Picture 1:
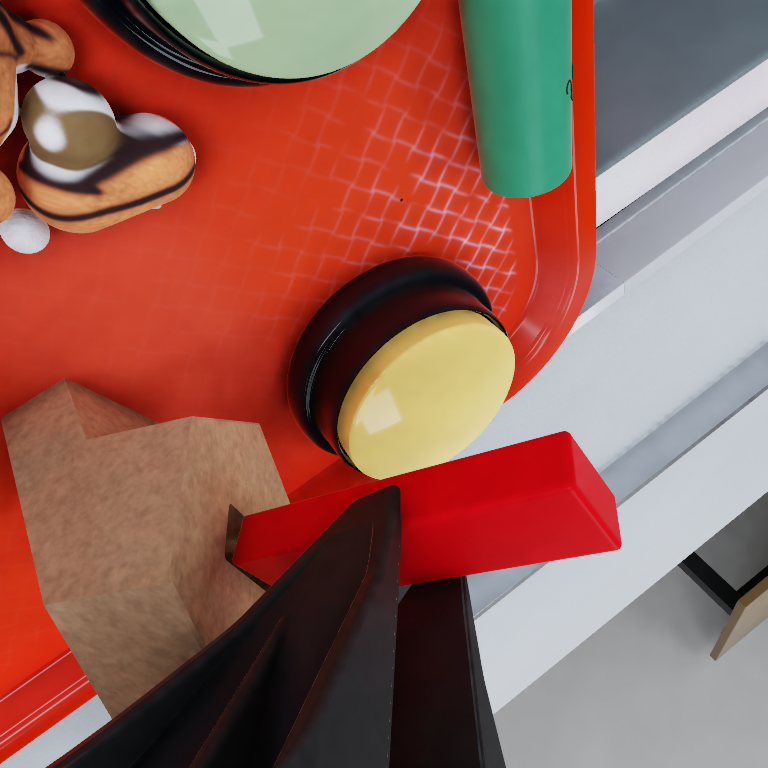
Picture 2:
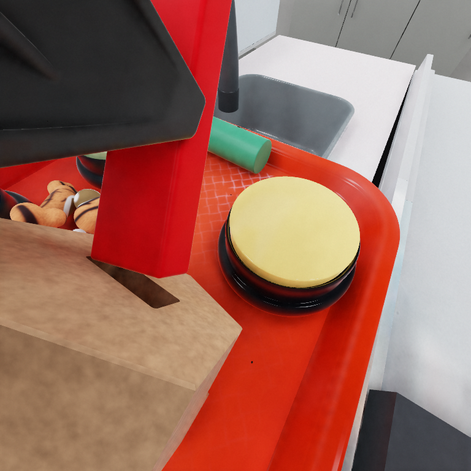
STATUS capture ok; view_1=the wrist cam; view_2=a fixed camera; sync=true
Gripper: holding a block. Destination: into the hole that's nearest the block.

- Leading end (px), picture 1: x=271, y=560
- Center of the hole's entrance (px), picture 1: x=251, y=551
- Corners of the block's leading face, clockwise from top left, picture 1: x=242, y=514, x=308, y=558, x=299, y=604, x=228, y=563
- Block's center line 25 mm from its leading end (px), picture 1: x=344, y=545
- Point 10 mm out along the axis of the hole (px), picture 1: x=285, y=545
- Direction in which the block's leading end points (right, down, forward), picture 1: [-0.83, 0.29, 0.48]
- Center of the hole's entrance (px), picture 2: x=134, y=279
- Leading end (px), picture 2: x=139, y=266
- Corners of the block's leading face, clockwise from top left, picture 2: x=87, y=259, x=125, y=257, x=189, y=274, x=158, y=280
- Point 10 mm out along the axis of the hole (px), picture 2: x=149, y=253
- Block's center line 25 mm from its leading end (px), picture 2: x=151, y=188
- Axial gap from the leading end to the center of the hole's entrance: 5 mm
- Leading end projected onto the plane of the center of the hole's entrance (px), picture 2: x=130, y=282
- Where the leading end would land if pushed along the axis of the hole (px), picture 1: x=253, y=563
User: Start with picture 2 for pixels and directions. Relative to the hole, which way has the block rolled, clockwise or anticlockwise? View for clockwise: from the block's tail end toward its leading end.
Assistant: Clockwise
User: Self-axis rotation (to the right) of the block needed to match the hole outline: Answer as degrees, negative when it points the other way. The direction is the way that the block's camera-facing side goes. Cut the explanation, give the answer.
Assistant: 6
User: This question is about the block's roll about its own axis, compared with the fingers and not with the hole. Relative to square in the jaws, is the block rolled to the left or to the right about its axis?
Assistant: Right
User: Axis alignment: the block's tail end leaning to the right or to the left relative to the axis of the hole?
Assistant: Left
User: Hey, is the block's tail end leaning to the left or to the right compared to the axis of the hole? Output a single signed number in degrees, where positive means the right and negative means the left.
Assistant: -19
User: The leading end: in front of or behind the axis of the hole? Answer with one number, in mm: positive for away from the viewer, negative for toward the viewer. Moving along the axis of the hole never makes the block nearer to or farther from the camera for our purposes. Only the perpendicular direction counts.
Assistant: -3
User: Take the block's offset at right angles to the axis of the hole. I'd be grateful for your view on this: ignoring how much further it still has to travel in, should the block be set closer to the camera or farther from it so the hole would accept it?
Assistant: farther
